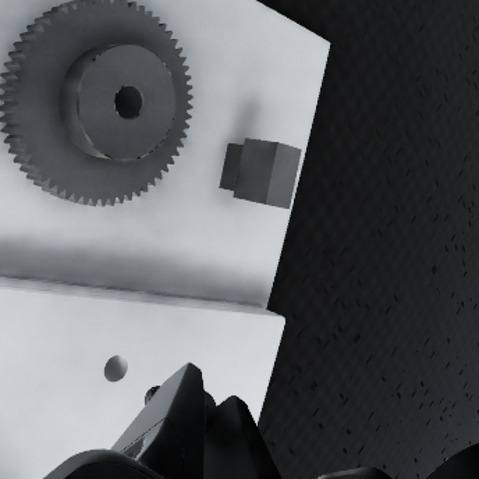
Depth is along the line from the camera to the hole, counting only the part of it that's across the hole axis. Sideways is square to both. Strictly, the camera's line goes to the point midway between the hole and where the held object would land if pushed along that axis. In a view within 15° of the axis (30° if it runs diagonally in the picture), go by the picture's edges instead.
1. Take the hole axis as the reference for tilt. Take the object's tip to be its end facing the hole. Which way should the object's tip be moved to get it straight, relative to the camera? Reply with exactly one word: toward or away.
toward
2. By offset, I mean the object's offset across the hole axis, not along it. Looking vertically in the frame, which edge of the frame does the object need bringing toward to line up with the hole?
The top edge
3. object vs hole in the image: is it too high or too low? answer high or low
low
